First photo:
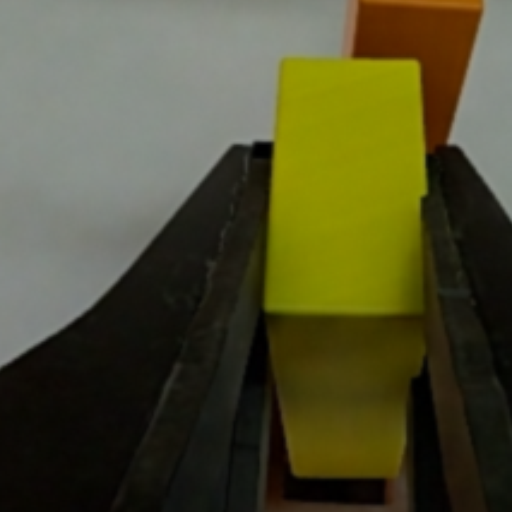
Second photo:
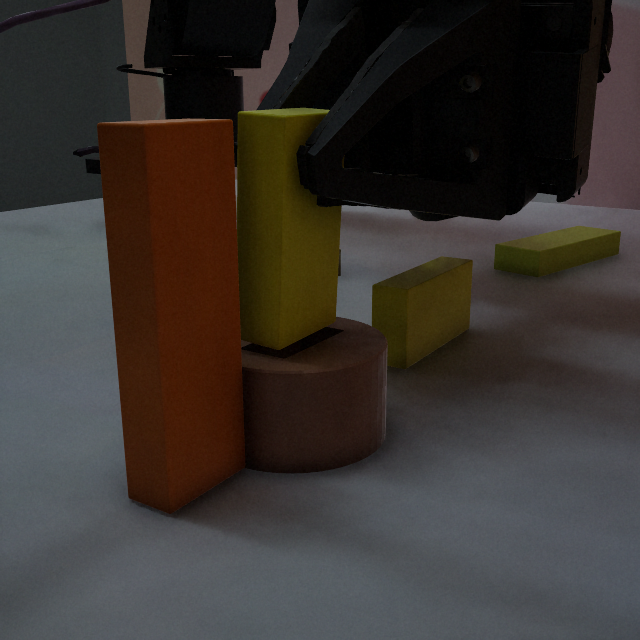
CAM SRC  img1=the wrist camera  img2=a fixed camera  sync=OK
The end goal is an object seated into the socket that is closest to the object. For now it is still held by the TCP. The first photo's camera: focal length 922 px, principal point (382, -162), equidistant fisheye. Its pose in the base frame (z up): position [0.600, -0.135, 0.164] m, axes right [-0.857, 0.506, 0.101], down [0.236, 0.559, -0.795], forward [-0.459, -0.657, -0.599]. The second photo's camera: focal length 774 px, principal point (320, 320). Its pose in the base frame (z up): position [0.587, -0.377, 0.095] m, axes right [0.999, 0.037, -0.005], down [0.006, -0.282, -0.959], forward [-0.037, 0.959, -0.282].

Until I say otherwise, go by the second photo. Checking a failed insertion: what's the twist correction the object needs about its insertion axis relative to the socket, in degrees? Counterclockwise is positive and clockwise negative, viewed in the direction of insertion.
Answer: -2°

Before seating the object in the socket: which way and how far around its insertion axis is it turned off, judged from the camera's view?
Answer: counterclockwise 2°

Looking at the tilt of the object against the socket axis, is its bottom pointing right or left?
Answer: left

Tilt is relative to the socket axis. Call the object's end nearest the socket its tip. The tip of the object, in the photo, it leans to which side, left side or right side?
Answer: left

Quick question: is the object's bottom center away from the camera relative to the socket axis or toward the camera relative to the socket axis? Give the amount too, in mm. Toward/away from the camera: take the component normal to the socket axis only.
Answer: toward, 1.9 mm

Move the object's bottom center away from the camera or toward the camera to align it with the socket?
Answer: away

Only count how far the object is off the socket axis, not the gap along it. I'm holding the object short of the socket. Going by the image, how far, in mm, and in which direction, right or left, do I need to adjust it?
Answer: 1.7 mm, right

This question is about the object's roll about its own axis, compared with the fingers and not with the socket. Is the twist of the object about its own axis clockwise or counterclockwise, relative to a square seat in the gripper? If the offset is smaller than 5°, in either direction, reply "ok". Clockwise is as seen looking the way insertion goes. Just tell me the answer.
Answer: ok

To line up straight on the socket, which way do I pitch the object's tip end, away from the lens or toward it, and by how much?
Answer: Toward the lens, 3°
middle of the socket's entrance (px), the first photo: (341, 408)
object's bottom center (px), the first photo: (345, 386)
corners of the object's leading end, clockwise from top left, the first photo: (298, 298), (393, 300), (398, 478), (292, 477)
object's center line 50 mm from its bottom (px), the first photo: (348, 222)
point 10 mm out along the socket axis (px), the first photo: (346, 387)
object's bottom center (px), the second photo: (287, 330)
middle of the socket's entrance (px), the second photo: (293, 339)
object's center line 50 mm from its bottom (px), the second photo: (293, 148)
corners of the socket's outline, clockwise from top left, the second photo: (238, 348), (301, 322), (345, 330), (284, 358)
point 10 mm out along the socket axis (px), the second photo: (293, 305)
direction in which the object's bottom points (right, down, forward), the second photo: [-0.04, 0.94, 0.32]
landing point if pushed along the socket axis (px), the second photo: (287, 341)
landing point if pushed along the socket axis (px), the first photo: (343, 392)
